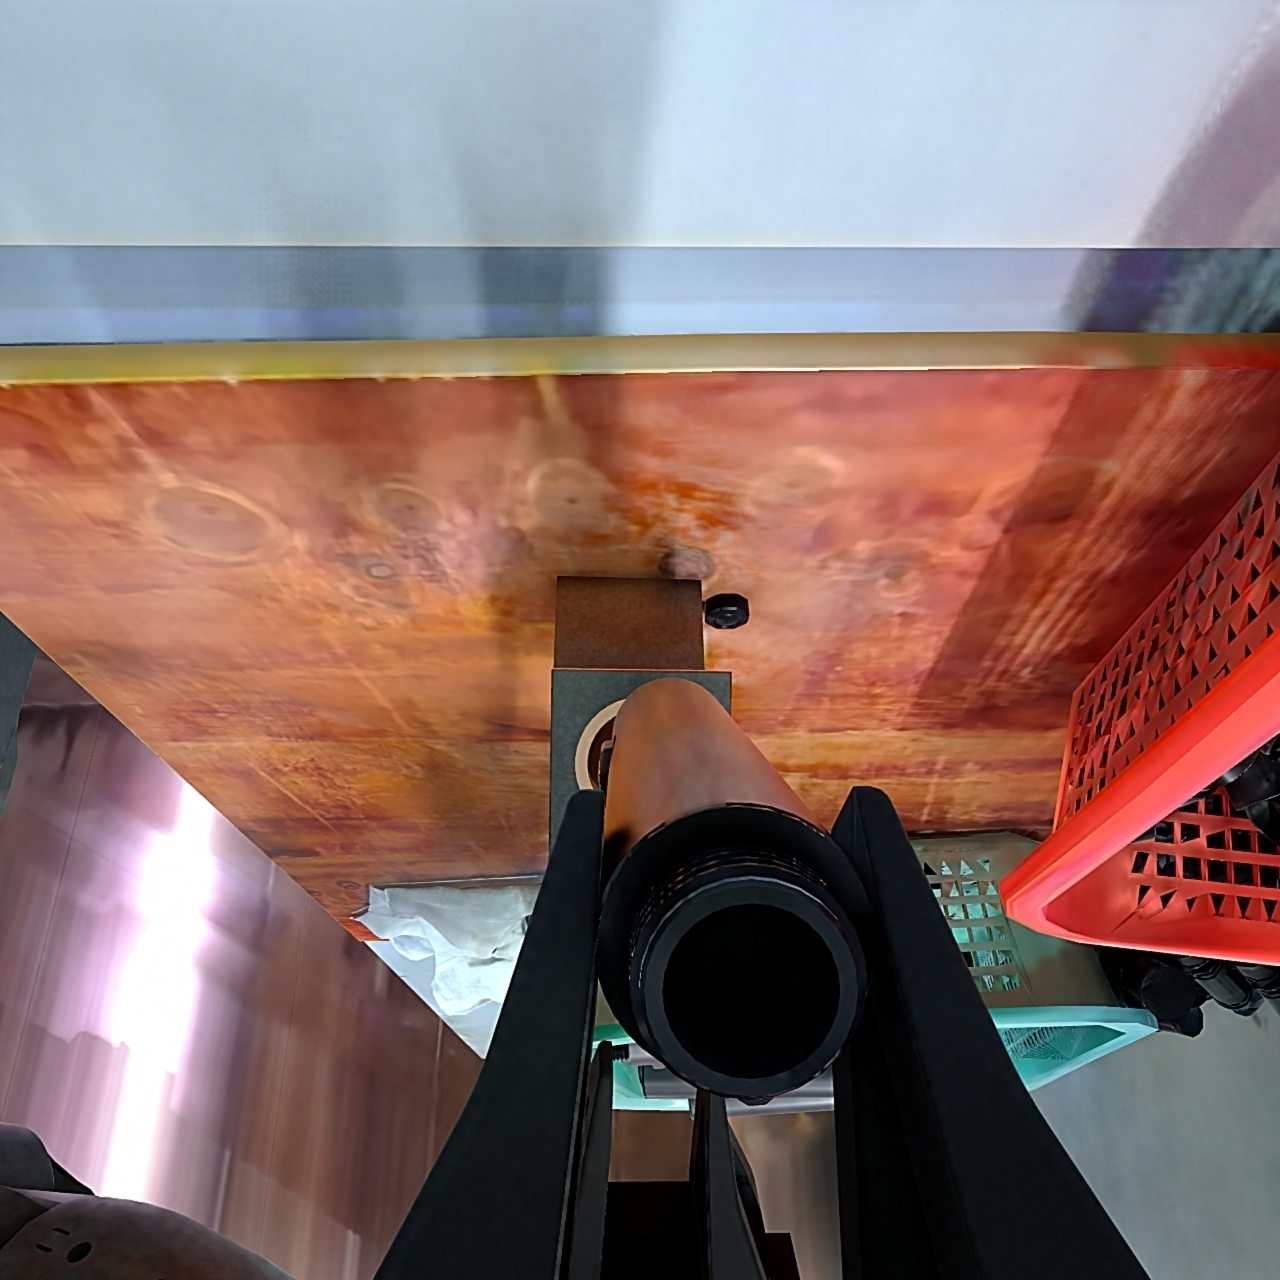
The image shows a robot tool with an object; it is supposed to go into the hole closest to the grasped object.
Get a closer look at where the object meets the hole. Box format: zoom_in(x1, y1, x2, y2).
zoom_in(470, 570, 810, 910)
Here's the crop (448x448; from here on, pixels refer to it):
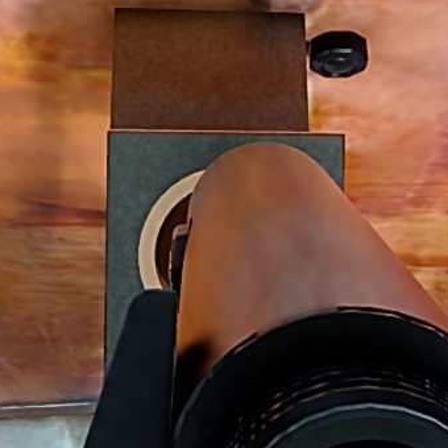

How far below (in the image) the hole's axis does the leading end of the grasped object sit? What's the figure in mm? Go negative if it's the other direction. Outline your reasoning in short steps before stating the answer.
Leading end at (264, 218), hole at (226, 255)
Gap along the axis ≈ 29.9 mm
Pushed straight in, it lands at (248, 207)
Its miss has a component of 47.5 px up in the image
Scale that way ≈ 5.32 px/mm
Offset = 47.5 / 5.32 = 8.9 mm
Final answer: -8.9

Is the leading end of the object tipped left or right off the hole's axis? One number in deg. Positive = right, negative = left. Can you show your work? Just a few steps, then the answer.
Leading end at (264, 218)
50 mm back along its center line: (280, 269)
If it were straight, that would be at (302, 244)
The difference has a component of 21.6 px left
At about 7.53 px/mm, that's 21.6 / 7.53 = 2.9 mm
Its rear end leans asin(2.9 / 50) = 3° that way, so its leading end points right
Final answer: 3

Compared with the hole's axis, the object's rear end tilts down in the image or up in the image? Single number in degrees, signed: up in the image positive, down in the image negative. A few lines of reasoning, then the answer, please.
Leading end at (264, 218)
50 mm back along its center line: (280, 269)
If it were straight, that would be at (302, 244)
The difference has a component of 25.1 px down in the image
At about 7.59 px/mm, that's 25.1 / 7.59 = 3.3 mm
Its rear end leans asin(3.3 / 50) = 4° that way, so its leading end points up in the image
Final answer: -4

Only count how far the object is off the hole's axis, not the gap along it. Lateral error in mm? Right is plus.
4.1 mm

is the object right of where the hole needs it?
yes
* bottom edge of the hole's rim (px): (226, 327)
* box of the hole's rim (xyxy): [154, 183, 298, 327]
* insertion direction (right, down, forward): [-0.07, 0.02, 1.00]
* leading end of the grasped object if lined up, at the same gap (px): (239, 272)
